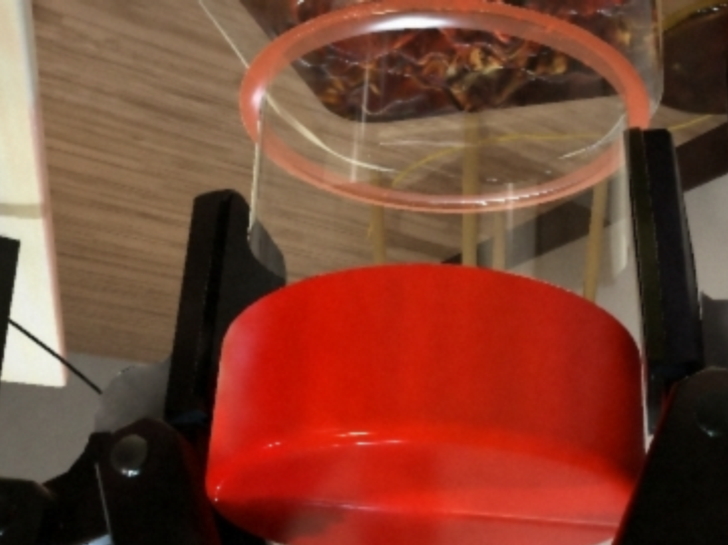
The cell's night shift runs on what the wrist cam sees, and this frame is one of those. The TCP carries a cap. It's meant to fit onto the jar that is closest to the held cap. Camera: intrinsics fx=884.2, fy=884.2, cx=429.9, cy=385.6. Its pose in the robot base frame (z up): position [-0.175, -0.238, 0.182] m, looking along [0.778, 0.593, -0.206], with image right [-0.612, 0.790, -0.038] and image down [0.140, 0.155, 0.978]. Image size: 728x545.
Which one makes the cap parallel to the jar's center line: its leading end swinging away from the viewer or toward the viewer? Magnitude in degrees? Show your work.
If it were straight, the cap would be seen about 77° from end-on
It's seen about 64° from end-on
Its tail end leans 77 - 64 = 13° toward the viewer, so its leading end points away from the viewer
Final answer: 13 degrees toward
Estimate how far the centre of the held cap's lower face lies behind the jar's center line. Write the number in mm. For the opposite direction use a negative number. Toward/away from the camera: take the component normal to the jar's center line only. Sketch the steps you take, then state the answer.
Leading end at [431, 374], jar at [443, 136]
Gap along the axis ≈ 32.7 mm
Pushed straight on, it lands at [439, 152]
Its miss has a component of 16.4 px away from the viewer
Scale that way ≈ 3.35 px/mm
Offset = 16.4 / 3.35 = 4.9 mm
Final answer: +4.9
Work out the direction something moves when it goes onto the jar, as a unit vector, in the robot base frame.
[0.00, 0.00, -1.00]
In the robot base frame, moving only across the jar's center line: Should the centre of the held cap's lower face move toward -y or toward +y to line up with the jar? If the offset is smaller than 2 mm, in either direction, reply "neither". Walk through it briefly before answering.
Move to the right ≈ 0.5 mm, along [-0.61, 0.79, 0.00]
Move away from the viewer ≈ -4.9 mm, along [0.79, 0.61, 0.00]
y: 0.5 × 0.79 + -4.9 × 0.61 = -2.6 mm
Final answer: -y
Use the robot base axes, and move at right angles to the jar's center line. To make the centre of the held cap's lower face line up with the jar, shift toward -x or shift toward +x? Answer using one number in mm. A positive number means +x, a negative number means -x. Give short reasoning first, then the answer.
Move to the right ≈ 0.5 mm, along [-0.61, 0.79, 0.00]
Move away from the viewer ≈ -4.9 mm, along [0.79, 0.61, 0.00]
x: 0.5 × -0.61 + -4.9 × 0.79 = -4.2 mm
Final answer: -4.2
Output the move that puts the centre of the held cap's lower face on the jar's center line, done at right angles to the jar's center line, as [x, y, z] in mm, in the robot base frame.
[-4.2, -2.6, 0.0]
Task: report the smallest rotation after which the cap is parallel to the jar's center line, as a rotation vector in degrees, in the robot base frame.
[-8, 11, 0]
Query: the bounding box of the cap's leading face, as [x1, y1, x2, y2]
[223, 261, 640, 448]
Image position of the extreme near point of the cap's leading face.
[434, 261]
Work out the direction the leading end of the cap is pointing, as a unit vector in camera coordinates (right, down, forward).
[0.03, -0.91, 0.42]
